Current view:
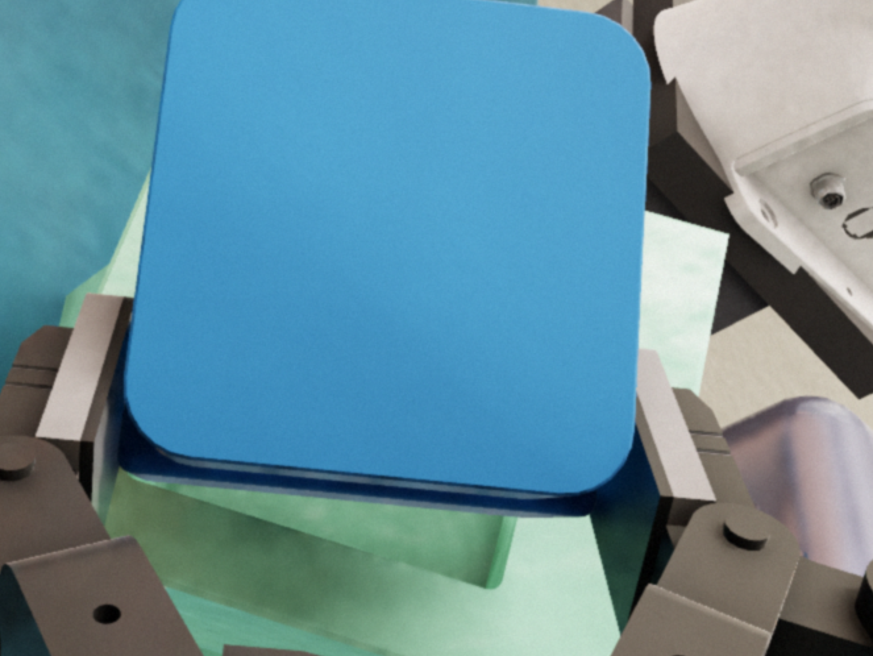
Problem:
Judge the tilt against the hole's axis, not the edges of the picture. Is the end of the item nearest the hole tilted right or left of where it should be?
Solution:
left

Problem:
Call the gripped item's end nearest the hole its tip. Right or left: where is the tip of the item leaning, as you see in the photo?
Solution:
left

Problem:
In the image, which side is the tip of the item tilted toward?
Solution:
Left

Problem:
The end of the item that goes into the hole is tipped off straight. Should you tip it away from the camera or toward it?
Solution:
toward

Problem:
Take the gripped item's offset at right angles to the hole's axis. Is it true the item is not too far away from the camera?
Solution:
No

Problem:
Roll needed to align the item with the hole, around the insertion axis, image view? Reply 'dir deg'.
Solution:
cw 12.3

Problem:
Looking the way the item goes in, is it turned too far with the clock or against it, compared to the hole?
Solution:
Against it

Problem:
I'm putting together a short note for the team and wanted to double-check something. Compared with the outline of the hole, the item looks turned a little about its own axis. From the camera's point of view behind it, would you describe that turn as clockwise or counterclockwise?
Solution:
Counterclockwise

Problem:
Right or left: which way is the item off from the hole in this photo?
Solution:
It's off to the left.
